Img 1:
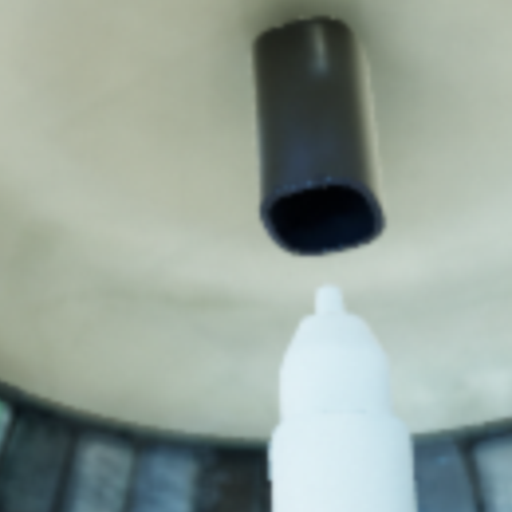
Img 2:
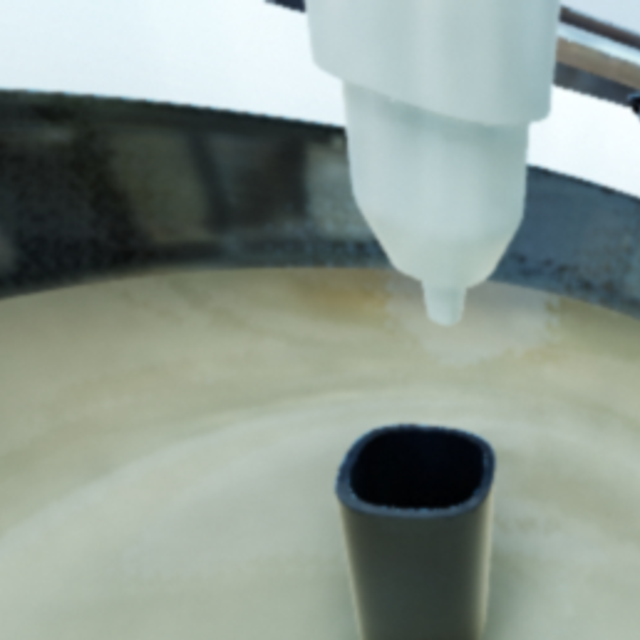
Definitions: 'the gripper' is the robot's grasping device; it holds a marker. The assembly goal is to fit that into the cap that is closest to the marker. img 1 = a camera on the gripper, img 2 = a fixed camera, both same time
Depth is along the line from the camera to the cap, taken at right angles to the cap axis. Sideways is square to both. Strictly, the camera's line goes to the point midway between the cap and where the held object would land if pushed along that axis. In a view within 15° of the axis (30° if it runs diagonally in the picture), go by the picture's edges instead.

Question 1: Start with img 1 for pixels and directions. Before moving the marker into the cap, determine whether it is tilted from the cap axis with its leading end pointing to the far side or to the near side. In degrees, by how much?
0.7 deg to the near side
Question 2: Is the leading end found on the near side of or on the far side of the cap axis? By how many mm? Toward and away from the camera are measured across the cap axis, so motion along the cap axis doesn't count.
7.0 mm to the near side
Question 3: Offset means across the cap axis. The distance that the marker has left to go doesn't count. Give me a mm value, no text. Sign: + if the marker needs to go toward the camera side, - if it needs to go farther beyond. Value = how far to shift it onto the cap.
-7.0
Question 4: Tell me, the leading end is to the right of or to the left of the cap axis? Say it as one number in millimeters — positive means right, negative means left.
-0.1
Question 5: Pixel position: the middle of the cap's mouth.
(322, 218)
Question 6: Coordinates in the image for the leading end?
(328, 288)
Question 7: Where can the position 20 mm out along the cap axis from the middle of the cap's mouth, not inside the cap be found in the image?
(332, 327)
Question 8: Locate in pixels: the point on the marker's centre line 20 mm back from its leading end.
(337, 411)
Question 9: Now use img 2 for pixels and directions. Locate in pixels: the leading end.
(445, 322)
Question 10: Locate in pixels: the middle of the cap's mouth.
(421, 467)
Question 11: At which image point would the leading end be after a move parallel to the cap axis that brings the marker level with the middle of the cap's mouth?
(445, 436)
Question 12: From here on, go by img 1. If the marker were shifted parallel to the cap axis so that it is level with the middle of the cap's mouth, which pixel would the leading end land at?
(319, 189)
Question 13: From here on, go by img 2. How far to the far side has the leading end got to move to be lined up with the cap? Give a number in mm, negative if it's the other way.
-6.3
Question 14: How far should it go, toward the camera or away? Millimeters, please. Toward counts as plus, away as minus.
+6.3 mm
